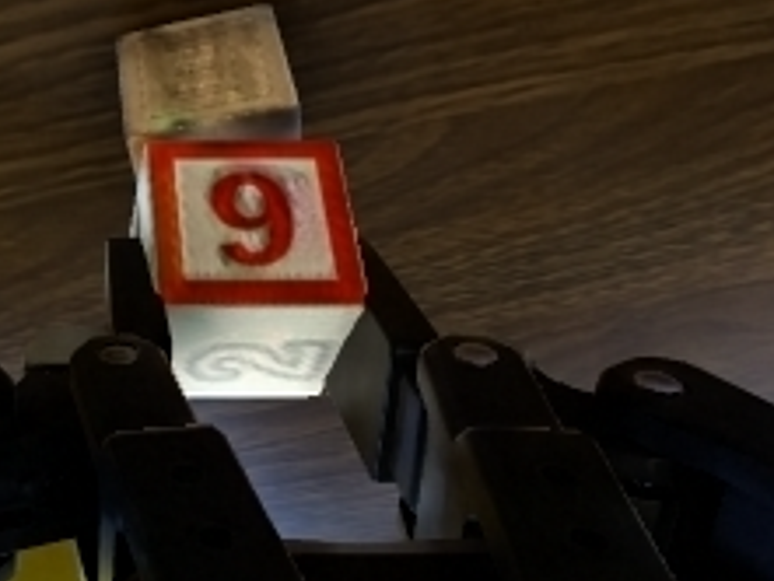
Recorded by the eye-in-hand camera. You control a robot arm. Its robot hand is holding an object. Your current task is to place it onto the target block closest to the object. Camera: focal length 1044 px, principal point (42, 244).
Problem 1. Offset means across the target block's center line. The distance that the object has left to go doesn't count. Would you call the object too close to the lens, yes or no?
Yes

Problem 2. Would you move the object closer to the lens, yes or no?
No

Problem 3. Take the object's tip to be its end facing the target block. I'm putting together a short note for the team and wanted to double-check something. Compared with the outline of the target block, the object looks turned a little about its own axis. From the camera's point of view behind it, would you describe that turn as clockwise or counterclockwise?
Clockwise

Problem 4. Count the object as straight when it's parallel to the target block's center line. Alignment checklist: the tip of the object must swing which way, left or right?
left

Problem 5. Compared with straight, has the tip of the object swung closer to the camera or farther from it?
closer

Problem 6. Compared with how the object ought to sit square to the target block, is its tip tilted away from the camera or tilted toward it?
Toward it
